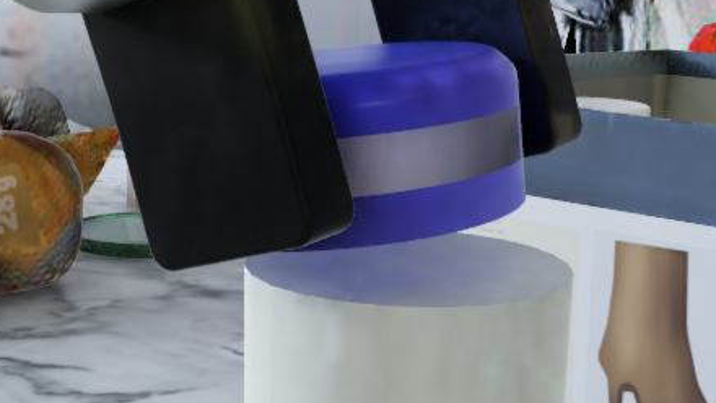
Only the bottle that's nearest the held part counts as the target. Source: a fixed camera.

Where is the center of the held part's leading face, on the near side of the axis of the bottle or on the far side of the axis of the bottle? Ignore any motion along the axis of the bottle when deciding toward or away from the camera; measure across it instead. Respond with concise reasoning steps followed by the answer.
Lower end at [353, 213], bottle at [410, 263]
Gap along the axis ≈ 4.5 mm
Pushed straight on, it lands at [352, 252]
Its miss has a component of 8.6 px to the far side
Scale that way ≈ 2.08 px/mm
Offset = 8.6 / 2.08 = 4.1 mm
Answer: Far side
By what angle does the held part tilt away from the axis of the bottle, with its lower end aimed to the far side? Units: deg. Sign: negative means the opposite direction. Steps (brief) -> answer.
Lower end at [353, 213]
10 mm back along its center line: [344, 125]
If it were straight, that would be at [357, 125]
The difference has a component of 0.0 px to the near side
At about 1.27 px/mm, that's 0.0 / 1.27 = 0.0 mm
Its tail end leans asin(0.0 / 10) = 0° that way
Answer: 0
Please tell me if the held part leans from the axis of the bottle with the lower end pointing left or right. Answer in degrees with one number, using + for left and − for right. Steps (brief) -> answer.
Lower end at [353, 213]
10 mm back along its center line: [344, 125]
If it were straight, that would be at [357, 125]
The difference has a component of 12.6 px left
At about 9.06 px/mm, that's 12.6 / 9.06 = 1.4 mm
Its tail end leans asin(1.4 / 10) = 8° that way, so its lower end points right
Answer: -8
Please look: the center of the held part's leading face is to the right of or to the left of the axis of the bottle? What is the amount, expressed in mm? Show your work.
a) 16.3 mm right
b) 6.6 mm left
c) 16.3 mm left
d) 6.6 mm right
Lower end at [353, 213], bottle at [410, 263]
Gap along the axis ≈ 4.5 mm
Pushed straight on, it lands at [352, 252]
Its miss has a component of 59.1 px left
Scale that way ≈ 9.02 px/mm
Offset = 59.1 / 9.02 = 6.6 mm
Answer: b
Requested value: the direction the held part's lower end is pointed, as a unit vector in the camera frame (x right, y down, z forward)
[0.09, 0.98, 0.16]
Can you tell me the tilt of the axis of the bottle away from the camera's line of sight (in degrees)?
76 degrees
